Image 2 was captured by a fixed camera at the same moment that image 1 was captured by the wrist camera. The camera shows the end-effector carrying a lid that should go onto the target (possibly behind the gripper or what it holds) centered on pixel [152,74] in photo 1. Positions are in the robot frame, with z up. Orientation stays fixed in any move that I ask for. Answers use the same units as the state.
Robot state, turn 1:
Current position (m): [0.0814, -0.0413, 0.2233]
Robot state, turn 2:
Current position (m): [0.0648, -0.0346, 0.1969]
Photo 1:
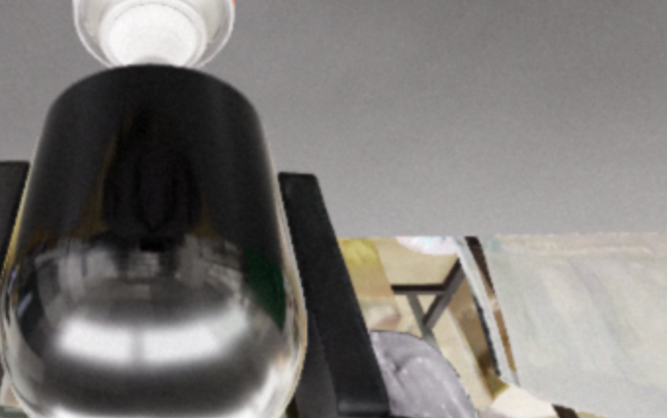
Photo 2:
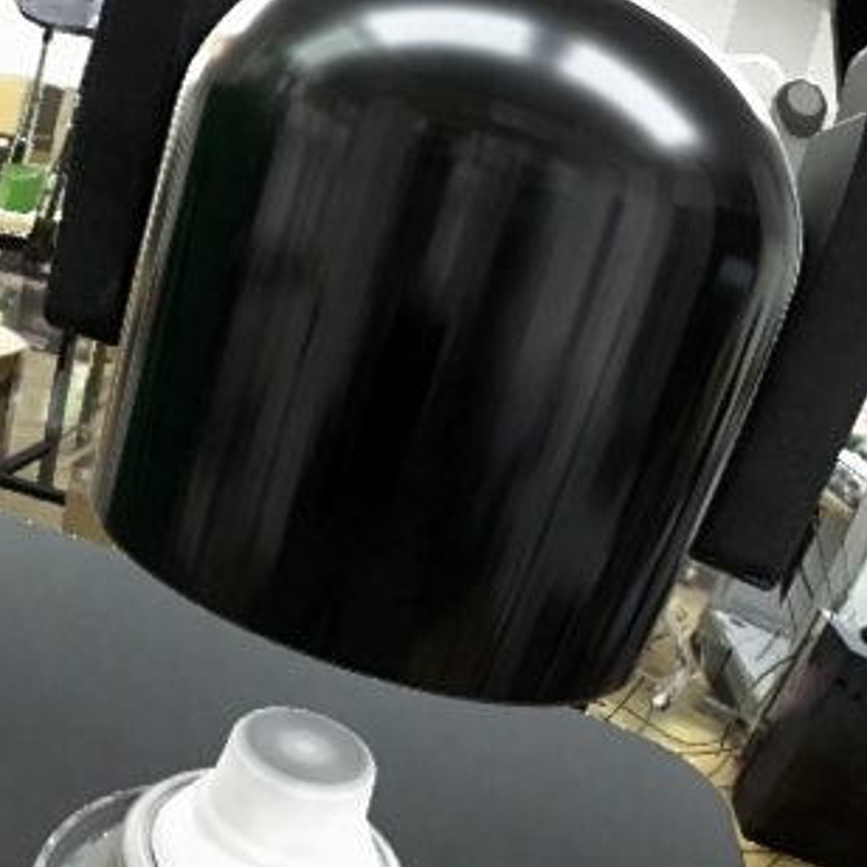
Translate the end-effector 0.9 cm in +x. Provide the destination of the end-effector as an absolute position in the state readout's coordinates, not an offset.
[0.0738, -0.0346, 0.1969]
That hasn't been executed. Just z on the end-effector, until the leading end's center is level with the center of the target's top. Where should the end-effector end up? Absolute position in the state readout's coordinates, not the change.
[0.0648, -0.0346, 0.1760]
